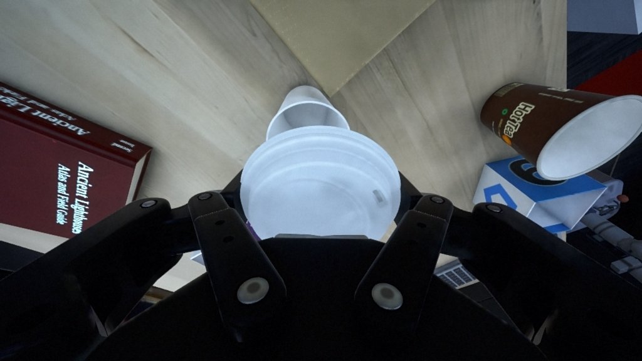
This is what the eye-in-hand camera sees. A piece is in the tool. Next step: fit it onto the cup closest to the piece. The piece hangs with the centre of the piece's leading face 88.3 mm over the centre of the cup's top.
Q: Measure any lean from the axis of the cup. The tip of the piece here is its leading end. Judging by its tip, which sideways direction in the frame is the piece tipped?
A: Right

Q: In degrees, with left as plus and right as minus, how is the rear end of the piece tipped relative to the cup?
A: +6°
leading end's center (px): (320, 199)
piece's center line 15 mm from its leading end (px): (320, 221)
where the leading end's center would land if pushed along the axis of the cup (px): (311, 129)

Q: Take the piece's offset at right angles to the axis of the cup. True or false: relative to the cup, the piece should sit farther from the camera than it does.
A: True

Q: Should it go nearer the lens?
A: No
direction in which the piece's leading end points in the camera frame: [0.01, -0.61, 0.79]
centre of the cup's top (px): (309, 143)
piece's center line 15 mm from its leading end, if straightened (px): (323, 221)
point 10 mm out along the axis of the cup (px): (310, 149)
